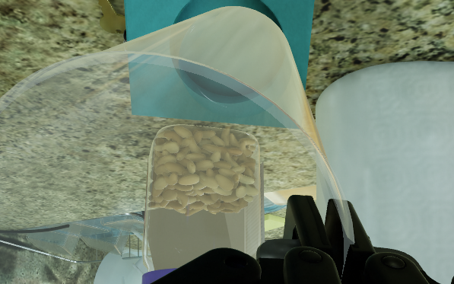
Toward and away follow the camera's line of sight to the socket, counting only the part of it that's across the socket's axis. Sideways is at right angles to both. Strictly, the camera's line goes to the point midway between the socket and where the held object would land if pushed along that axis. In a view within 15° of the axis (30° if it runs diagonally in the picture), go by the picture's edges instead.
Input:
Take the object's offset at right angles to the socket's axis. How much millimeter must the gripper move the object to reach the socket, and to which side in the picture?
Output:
8.3 mm to the left
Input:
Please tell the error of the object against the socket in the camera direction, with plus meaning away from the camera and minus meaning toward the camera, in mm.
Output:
+3.5 mm
